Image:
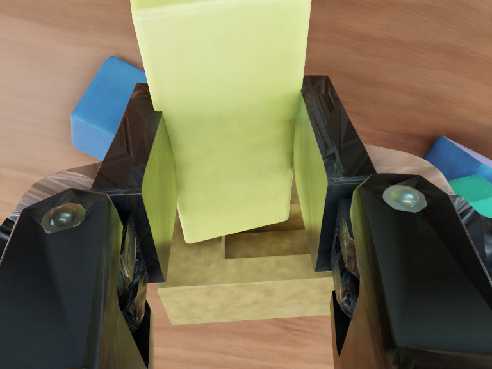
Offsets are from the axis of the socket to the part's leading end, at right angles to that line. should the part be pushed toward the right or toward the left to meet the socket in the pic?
toward the right

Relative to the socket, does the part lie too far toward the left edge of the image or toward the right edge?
It lies too far toward the left edge.

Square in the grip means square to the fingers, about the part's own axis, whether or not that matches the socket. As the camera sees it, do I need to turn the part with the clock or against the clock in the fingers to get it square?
with

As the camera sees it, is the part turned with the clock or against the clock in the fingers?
against

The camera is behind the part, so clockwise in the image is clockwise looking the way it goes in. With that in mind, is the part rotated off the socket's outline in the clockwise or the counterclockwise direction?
It's rotated off in the counterclockwise direction.

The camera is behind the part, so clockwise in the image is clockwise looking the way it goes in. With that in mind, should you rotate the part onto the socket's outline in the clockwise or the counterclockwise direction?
Rotate it in the clockwise direction.

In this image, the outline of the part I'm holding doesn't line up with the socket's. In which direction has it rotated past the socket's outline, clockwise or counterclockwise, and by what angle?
Counterclockwise, 13°.
